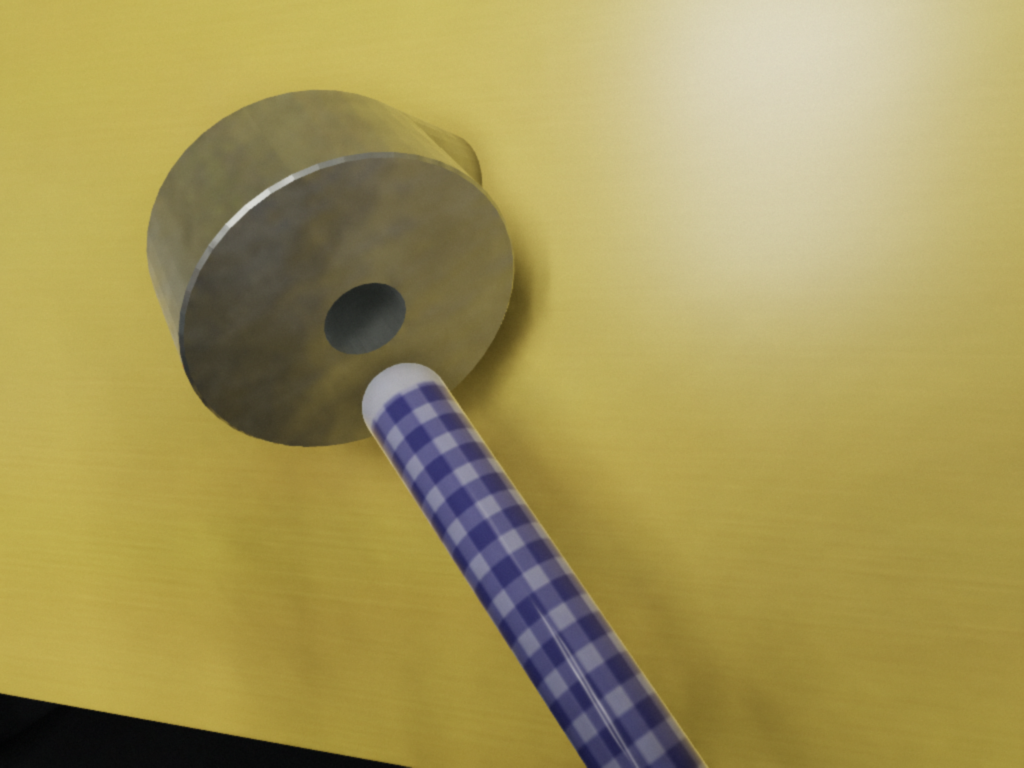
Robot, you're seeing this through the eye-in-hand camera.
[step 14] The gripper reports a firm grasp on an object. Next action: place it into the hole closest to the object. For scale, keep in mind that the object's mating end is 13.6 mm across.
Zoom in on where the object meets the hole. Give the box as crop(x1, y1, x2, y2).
crop(240, 250, 620, 630)
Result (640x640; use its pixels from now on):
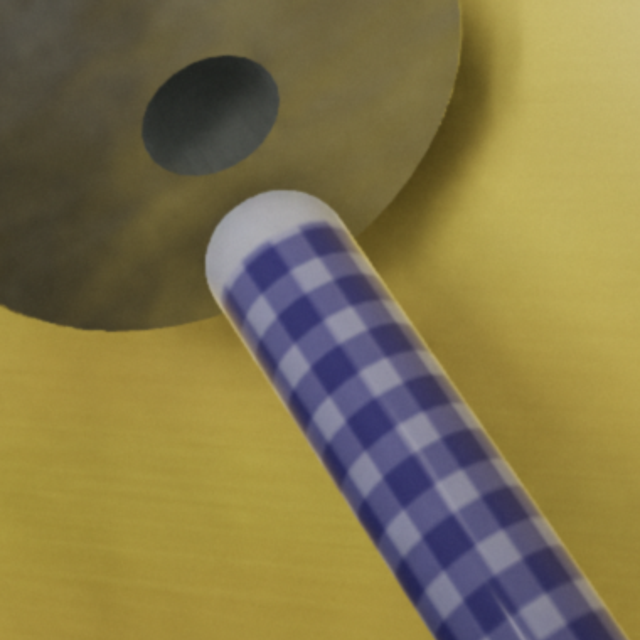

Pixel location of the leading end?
(249, 214)

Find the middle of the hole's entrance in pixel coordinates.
(212, 117)

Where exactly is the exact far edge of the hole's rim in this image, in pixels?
(240, 161)

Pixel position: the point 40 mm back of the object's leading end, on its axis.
(475, 563)

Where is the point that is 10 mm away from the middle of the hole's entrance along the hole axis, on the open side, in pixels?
(252, 176)

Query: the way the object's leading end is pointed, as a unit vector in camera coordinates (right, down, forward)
[-0.53, -0.70, 0.48]

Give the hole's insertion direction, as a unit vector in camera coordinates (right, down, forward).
[-0.50, -0.62, 0.61]

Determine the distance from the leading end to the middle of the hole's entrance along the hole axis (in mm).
12.2 mm

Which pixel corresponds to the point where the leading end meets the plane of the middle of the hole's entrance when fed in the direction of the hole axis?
(201, 140)

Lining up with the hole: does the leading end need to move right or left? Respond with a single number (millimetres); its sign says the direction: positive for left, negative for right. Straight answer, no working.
-2.1

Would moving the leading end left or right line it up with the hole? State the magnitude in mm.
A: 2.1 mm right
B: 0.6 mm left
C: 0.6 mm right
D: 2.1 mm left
A

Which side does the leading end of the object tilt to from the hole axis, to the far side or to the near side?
Near side

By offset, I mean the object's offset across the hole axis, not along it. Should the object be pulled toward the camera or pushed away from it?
pulled

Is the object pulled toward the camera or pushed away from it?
pushed
